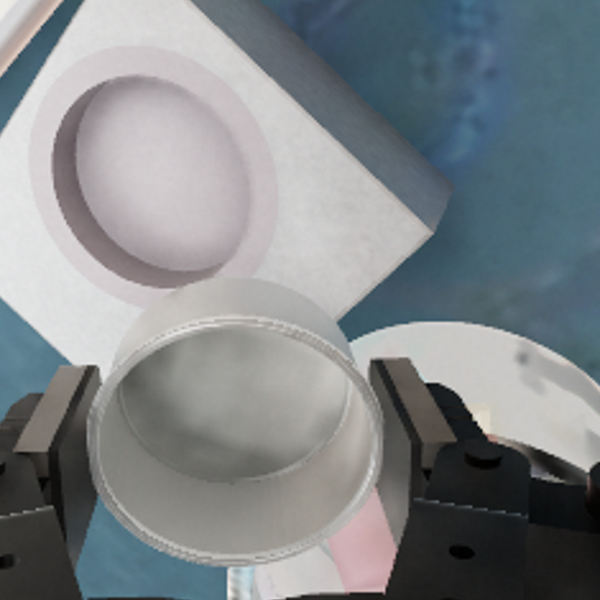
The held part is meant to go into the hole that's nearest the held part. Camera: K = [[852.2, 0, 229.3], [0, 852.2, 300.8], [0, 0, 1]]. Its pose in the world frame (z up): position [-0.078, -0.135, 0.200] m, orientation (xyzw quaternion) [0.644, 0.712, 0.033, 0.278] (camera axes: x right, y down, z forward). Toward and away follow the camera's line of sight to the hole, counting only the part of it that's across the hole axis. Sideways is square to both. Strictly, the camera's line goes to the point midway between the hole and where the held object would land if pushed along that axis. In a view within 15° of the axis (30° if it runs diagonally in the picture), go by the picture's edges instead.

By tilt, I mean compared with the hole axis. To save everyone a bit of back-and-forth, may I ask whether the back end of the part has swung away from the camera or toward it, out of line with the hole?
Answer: Toward
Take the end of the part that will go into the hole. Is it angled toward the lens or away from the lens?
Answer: Away from the lens
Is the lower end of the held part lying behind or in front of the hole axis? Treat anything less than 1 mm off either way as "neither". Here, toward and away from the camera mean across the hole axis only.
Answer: In front
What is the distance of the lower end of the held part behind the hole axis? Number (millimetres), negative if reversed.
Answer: -3.9
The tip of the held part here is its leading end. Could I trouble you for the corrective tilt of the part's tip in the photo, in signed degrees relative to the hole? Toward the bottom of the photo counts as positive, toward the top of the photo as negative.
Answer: +15°
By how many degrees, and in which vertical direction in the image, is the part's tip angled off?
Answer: 15° up
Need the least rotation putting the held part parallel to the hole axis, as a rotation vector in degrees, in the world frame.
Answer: [21, 1, 0]
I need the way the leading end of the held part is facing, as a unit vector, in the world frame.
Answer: [0.01, -0.36, -0.93]
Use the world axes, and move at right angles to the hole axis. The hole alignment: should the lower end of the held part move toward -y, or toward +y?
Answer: -y
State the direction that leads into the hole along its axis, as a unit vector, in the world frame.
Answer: [0.00, 0.00, -1.00]
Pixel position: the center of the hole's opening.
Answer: [147, 187]
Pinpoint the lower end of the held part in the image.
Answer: [233, 385]
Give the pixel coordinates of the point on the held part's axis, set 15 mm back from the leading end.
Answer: [235, 430]
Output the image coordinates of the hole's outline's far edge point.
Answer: [88, 252]
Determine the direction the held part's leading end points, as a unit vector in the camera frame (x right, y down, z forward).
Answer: [-0.01, -0.43, 0.90]
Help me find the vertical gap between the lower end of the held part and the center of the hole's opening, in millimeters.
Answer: 34.5
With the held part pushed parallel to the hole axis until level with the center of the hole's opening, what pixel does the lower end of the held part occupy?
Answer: [287, 311]
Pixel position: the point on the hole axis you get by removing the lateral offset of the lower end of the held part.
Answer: [69, 239]
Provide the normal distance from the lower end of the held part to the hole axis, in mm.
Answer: 42.2
